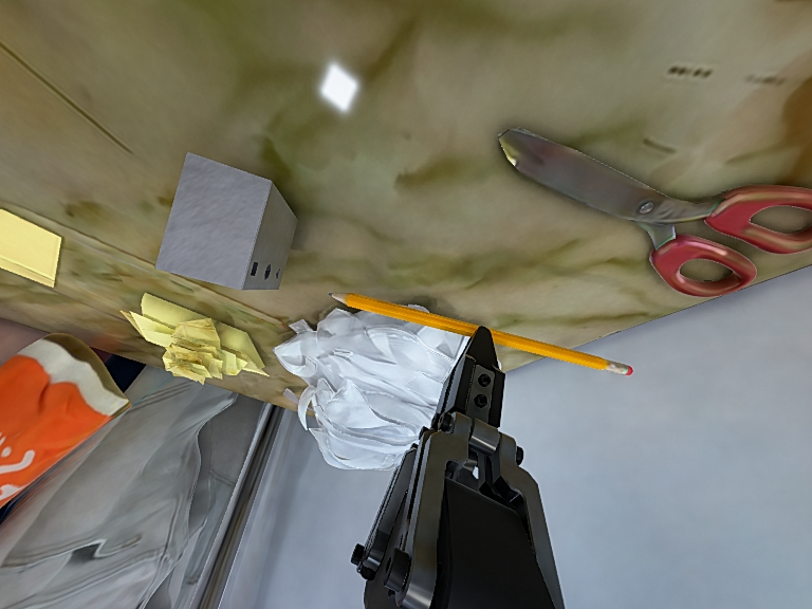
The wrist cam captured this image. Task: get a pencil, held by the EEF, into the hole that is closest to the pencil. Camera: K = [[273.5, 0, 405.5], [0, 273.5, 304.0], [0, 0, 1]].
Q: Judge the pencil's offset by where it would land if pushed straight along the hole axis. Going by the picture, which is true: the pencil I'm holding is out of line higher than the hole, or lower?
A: lower

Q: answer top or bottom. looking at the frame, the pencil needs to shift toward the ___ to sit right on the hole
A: top

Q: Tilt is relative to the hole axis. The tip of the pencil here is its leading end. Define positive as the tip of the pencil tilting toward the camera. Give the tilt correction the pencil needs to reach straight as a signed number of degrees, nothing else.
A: 7
